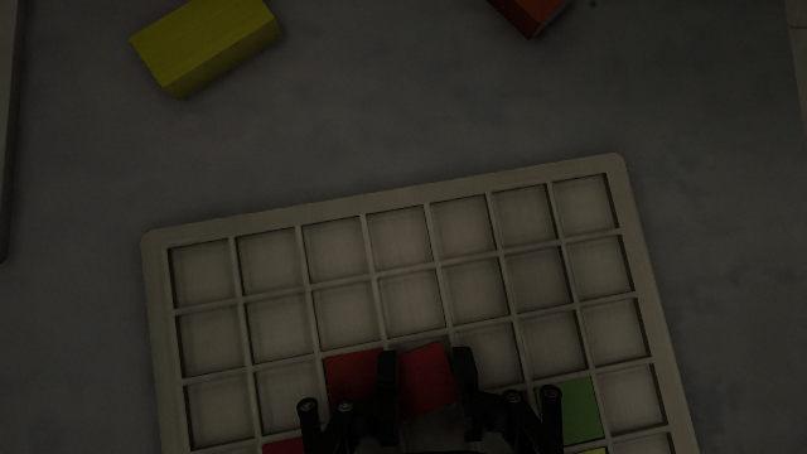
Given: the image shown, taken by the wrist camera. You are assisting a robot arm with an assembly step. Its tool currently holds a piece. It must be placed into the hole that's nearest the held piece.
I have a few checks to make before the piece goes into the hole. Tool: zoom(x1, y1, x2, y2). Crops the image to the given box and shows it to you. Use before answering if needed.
zoom(320, 290, 480, 450)
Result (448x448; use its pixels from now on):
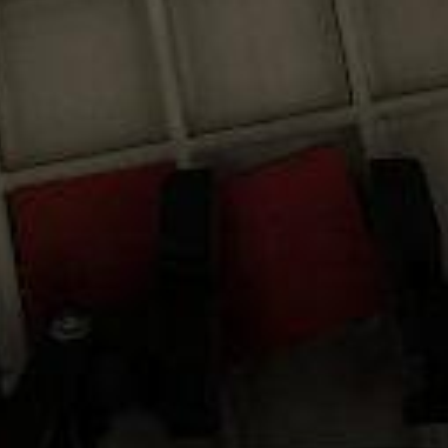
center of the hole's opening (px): (291, 226)
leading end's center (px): (284, 247)
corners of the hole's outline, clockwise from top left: (190, 156), (358, 122), (392, 297), (221, 333)
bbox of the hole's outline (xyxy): [190, 122, 392, 333]
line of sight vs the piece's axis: 18°

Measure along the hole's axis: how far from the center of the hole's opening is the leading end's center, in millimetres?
Unclear from nearly end-on: roughly 0 to 14 mm. A side view would help.
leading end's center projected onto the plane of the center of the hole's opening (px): (282, 241)

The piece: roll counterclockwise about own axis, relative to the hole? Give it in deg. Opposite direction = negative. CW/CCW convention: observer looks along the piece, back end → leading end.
9

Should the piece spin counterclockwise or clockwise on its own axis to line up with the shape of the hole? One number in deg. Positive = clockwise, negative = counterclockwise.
9

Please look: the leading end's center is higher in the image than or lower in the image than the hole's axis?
lower

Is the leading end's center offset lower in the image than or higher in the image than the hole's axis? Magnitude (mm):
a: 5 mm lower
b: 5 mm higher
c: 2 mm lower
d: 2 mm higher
c

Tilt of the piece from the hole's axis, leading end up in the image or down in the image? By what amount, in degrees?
up, 5°

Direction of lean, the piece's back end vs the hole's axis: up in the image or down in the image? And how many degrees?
down, 5°

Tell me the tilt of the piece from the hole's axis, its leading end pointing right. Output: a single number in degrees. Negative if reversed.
3
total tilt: 6°
